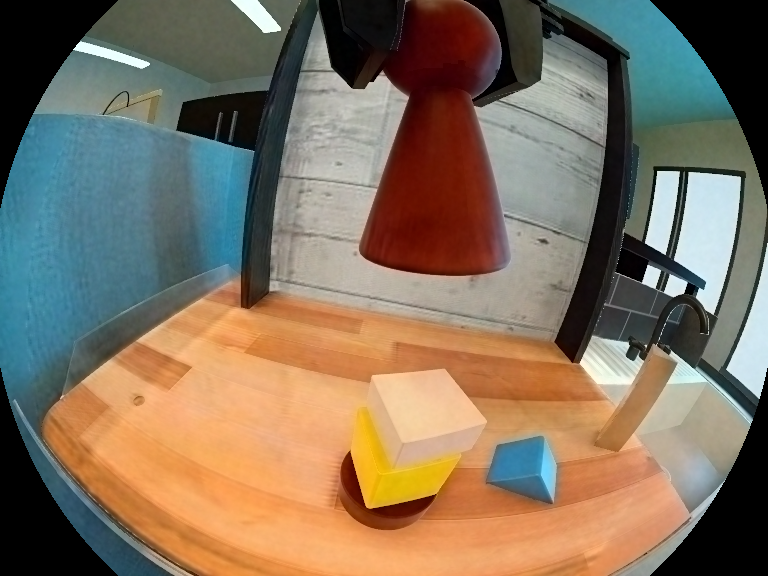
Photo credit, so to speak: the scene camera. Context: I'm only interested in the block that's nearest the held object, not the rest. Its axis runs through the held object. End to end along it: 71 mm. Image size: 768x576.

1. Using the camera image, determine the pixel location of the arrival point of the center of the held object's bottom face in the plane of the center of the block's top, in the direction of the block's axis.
(402, 382)
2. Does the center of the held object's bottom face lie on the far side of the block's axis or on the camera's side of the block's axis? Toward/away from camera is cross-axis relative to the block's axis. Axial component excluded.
Far side
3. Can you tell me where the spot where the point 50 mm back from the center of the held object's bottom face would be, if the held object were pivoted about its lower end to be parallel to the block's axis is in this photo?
(467, 74)
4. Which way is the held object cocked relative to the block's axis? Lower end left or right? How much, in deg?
Right, 8.5°
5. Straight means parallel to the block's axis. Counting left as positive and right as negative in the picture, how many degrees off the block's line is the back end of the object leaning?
8.5°
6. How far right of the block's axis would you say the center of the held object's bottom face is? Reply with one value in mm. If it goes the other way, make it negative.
-9.2
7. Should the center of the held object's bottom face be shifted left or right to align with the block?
Right
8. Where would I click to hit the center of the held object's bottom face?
(435, 253)
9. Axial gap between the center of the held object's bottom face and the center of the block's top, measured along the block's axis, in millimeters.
42.4 mm
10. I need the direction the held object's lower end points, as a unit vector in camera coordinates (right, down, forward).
[-0.01, 0.93, 0.36]
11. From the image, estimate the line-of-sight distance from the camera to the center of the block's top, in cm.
8.5 cm
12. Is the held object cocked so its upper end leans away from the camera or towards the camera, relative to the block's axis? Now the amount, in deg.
Towards, 4.3°
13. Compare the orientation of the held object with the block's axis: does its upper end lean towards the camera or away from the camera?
Towards
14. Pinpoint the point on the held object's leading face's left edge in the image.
(364, 247)
